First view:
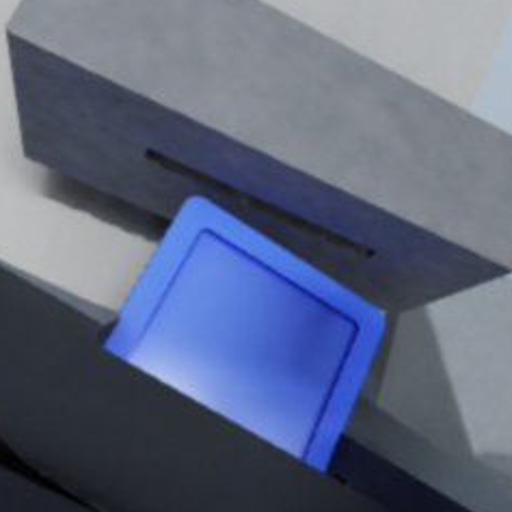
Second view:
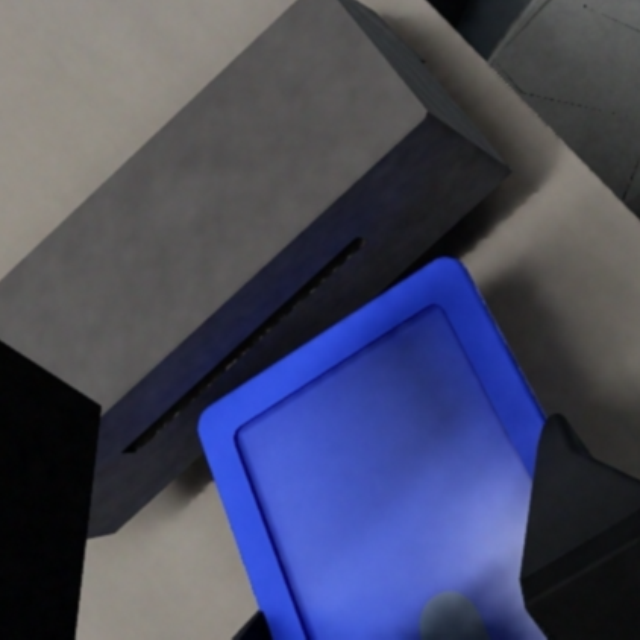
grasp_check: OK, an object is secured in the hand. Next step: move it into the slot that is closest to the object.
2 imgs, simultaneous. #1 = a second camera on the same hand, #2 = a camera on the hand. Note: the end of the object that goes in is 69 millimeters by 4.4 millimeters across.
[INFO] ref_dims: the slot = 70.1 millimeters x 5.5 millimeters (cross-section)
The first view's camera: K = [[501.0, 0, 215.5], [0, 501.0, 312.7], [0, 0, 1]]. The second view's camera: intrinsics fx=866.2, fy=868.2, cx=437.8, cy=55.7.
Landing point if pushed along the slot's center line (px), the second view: x=306, y=306
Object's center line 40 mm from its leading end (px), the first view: x=231, y=378
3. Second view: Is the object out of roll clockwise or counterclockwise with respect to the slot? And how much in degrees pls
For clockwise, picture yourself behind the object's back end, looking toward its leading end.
Clockwise, 1.5°
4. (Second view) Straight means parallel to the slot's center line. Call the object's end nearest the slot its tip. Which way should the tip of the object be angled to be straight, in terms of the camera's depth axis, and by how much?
Away from the camera, 5.8°
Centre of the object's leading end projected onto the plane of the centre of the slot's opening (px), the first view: x=298, y=235
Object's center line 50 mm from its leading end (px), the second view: x=428, y=575
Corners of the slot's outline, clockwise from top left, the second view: x=119, y=453, x=357, y=236, x=369, y=240, x=137, y=452
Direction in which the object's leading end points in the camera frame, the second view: [-0.46, -0.77, 0.45]
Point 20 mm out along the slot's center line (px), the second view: x=289, y=428
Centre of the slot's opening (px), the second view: x=244, y=346
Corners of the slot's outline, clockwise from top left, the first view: x=147, y=147, x=377, y=252, x=366, y=258, x=144, y=159
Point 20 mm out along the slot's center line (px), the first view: x=244, y=269
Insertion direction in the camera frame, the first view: [0.30, -0.90, 0.31]
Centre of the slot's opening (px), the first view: x=264, y=206
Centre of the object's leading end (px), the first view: x=291, y=256
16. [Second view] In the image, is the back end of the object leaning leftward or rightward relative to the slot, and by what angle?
Leftward, 7.2°
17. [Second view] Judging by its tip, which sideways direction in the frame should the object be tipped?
Left
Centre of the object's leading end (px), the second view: x=323, y=334
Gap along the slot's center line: 7.4 mm
